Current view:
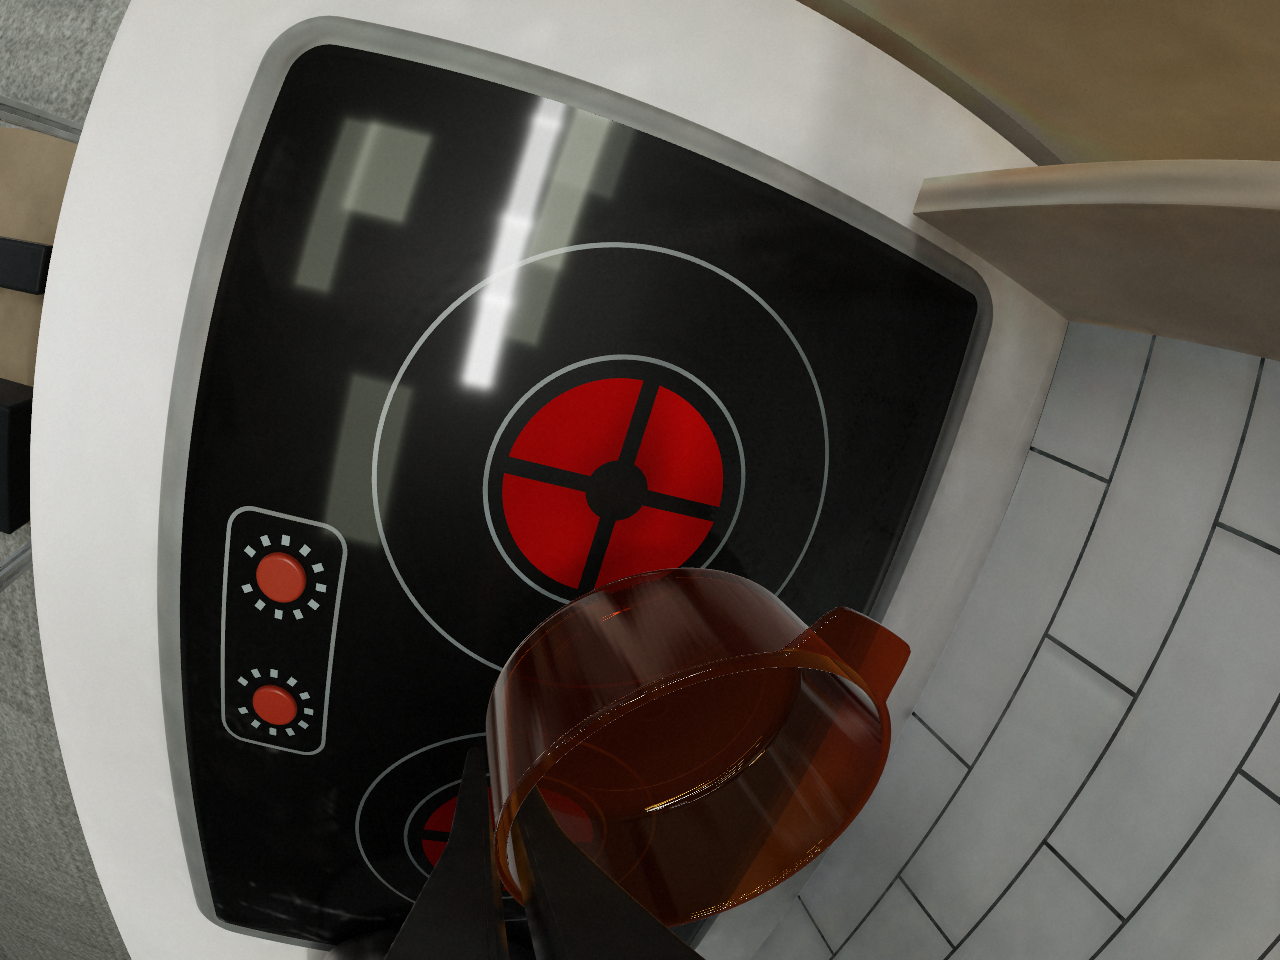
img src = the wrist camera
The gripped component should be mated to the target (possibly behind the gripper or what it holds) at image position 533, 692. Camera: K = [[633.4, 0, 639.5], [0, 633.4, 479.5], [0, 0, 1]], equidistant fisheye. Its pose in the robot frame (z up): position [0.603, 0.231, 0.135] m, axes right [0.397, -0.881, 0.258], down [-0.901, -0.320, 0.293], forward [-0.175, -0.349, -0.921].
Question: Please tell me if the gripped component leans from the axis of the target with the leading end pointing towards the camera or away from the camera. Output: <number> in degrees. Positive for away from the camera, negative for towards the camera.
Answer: -5
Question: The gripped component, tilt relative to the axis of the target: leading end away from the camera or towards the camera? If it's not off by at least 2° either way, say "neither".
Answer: towards
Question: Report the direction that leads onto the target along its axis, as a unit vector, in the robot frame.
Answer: [0.00, 0.00, -1.00]
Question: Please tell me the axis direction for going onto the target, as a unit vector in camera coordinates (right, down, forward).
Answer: [-0.26, -0.29, 0.92]
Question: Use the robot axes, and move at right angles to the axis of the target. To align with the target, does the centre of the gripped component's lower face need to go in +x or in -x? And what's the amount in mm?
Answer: -x, 11.3 mm
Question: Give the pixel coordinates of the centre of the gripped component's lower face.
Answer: (651, 705)
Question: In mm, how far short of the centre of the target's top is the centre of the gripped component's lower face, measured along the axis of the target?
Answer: 12.5 mm
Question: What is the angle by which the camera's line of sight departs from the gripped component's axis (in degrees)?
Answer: 46°
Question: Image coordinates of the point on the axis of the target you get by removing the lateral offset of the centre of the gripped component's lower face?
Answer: (540, 722)
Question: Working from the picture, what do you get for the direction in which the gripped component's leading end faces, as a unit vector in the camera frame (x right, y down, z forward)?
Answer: [-0.29, -0.36, 0.89]
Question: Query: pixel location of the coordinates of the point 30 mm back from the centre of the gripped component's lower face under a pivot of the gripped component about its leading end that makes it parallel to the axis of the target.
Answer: (691, 789)
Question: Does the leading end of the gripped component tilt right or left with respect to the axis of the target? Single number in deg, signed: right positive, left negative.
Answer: -1
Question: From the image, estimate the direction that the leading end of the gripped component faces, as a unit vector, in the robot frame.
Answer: [0.05, 0.07, -1.00]
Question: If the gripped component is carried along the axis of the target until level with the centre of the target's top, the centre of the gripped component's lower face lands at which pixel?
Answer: (638, 677)
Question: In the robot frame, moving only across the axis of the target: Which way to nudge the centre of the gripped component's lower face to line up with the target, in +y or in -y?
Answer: +y
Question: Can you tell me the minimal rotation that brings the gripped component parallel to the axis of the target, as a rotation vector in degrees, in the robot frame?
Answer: [-4, 3, 0]
